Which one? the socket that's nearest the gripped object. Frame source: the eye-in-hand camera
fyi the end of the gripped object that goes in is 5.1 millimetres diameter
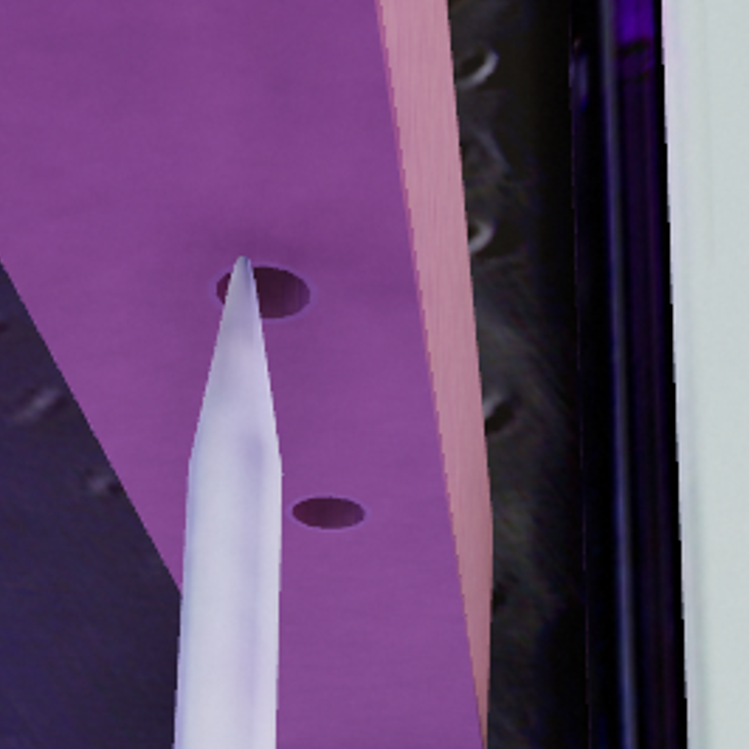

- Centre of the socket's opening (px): (263, 293)
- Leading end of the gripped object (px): (243, 260)
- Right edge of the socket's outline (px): (311, 296)
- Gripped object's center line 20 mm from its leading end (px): (235, 488)
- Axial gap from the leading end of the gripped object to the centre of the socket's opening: 1.8 mm
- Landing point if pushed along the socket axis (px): (244, 236)
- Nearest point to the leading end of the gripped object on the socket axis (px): (262, 316)
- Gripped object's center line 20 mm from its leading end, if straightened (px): (229, 531)
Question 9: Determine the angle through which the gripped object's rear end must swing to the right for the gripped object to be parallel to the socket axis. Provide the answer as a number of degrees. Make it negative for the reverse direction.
-1
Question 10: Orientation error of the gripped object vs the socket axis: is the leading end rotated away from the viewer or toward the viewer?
Away
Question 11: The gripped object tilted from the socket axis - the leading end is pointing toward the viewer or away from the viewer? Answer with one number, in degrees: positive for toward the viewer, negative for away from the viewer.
-15
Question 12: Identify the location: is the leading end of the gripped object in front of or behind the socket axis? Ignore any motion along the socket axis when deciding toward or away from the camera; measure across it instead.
In front
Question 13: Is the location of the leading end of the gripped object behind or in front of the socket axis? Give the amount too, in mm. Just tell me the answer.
7.1 mm in front
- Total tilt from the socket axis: 15°
